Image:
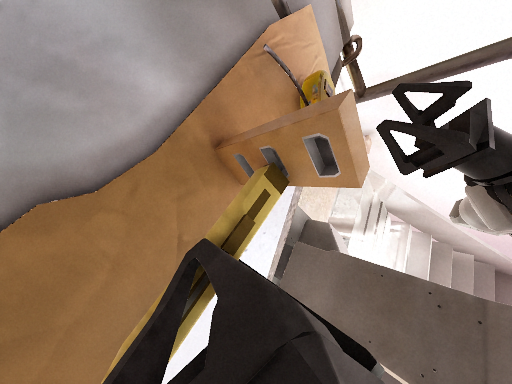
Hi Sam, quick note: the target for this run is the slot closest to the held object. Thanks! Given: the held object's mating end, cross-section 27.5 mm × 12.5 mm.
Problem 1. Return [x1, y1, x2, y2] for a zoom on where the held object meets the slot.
[200, 110, 340, 250]
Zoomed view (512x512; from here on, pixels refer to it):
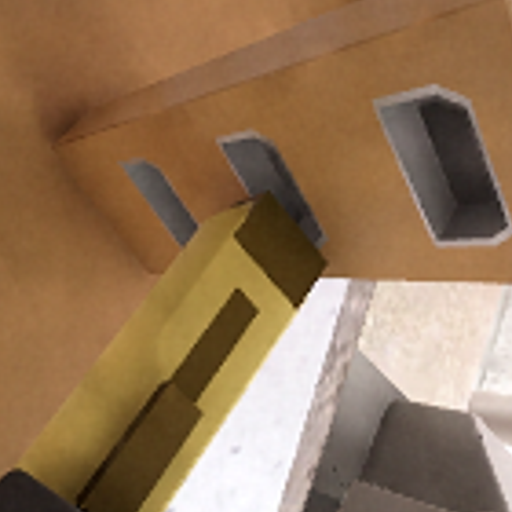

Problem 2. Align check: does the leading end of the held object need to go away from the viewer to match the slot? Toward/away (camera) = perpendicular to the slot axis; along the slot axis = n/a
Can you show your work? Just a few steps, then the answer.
Leading end at (281, 233), slot at (274, 194)
Gap along the axis ≈ 1.2 mm
Pushed straight in, it lands at (283, 229)
Its miss has a component of 22.0 px away from the viewer
Scale that way ≈ 2.72 px/mm
Offset = 22.0 / 2.72 = 8.1 mm
Answer: No

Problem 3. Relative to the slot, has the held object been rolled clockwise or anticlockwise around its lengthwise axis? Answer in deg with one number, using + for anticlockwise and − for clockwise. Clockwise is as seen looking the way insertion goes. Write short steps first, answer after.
Across its leading end, its midline runs from (251, 196) to (309, 267)
Matched to the slot, that would run from (257, 195) to (302, 267)
So it's rolled about 11° anticlockwise
Answer: 11

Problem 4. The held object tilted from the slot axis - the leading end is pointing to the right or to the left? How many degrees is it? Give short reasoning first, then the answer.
Leading end at (281, 233)
50 mm back along its center line: (152, 409)
If it were straight, that would be at (148, 407)
The difference has a component of 4.7 px to the right
At about 5.25 px/mm, that's 4.7 / 5.25 = 0.9 mm
Its tail end leans asin(0.9 / 50) = 1° that way, so its leading end points to the left
Answer: 1° left

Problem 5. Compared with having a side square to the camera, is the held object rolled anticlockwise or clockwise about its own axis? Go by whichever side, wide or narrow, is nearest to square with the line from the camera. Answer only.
Clockwise
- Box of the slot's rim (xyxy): [220, 137, 321, 244]
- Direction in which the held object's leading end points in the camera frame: [0.54, -0.72, 0.43]
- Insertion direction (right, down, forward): [0.56, -0.71, 0.42]
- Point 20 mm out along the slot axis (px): (224, 258)
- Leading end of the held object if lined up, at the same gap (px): (272, 198)
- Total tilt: 1°
